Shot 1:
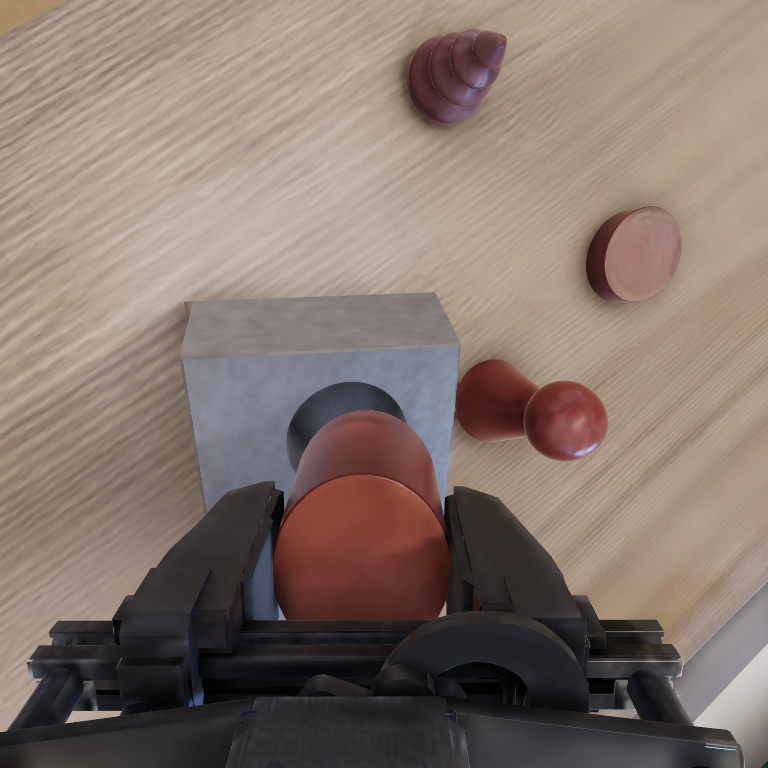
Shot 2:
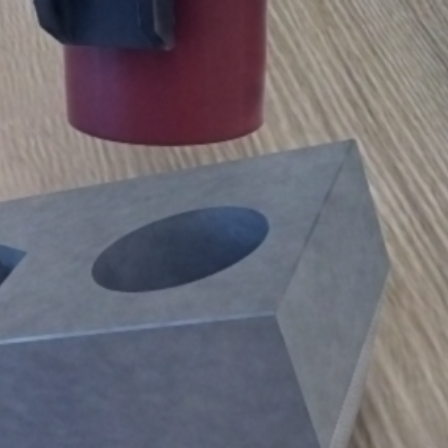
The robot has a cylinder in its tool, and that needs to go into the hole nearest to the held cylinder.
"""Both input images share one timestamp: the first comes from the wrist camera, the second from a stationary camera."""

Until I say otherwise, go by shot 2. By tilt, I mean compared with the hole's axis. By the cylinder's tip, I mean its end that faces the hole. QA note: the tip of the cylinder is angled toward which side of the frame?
Left
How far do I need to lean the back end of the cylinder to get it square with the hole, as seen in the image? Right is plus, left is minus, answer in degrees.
-18.0°
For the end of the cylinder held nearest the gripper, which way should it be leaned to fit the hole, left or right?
left
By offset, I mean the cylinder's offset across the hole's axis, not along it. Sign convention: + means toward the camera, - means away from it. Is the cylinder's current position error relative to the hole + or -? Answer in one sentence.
The error is +.
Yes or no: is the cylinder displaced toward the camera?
Yes
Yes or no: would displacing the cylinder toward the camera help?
No
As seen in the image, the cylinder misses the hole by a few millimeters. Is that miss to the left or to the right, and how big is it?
To the right, 7 mm
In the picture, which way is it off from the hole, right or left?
right
